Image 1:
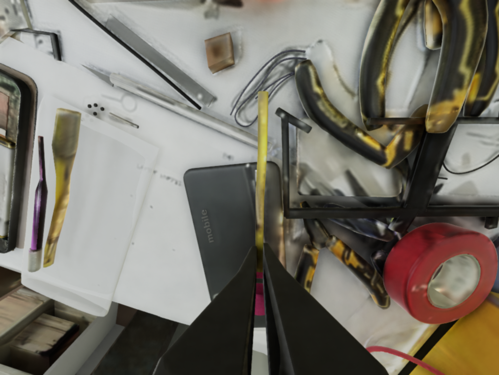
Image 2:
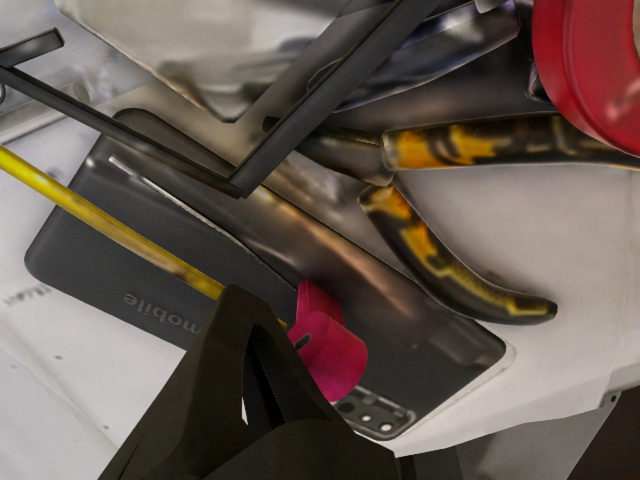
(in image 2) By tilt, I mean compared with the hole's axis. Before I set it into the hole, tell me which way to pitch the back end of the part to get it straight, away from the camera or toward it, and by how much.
Away from the camera by 2°

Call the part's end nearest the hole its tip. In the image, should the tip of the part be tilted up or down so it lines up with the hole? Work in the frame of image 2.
down
